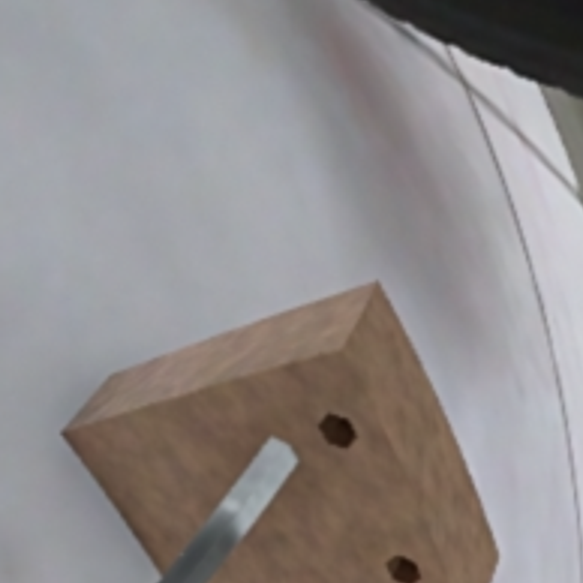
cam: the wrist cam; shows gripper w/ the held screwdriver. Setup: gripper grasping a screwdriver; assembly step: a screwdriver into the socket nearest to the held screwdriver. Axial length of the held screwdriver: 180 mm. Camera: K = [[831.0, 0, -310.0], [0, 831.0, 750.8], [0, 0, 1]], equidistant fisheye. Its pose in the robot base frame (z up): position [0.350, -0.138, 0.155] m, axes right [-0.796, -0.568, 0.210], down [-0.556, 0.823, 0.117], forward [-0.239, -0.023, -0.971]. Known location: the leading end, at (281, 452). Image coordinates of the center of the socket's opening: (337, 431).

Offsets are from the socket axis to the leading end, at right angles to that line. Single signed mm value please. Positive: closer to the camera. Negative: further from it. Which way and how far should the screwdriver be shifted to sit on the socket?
-6.3
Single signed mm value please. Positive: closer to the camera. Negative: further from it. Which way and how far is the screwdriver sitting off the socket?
6.3
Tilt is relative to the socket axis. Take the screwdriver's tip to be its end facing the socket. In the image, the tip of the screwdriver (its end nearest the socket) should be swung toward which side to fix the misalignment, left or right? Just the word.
left
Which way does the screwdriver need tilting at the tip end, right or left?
Left
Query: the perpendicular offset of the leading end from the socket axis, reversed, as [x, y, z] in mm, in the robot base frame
[-8.8, 1.3, -1.3]
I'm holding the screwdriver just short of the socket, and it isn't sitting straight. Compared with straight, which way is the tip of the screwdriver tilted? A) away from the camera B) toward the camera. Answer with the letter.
B
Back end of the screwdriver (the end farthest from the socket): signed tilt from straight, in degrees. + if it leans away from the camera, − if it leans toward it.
7°
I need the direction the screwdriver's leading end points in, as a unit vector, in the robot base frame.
[-0.13, -0.98, 0.12]
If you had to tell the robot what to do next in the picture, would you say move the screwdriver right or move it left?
I'd say move it right.
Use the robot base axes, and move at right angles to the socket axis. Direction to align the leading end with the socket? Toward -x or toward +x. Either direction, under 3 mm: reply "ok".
-x
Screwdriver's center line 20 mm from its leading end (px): (221, 535)
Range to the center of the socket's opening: 16.1 cm
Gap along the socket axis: 19.9 mm
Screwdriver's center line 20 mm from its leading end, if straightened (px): (232, 531)
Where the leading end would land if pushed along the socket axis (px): (320, 387)
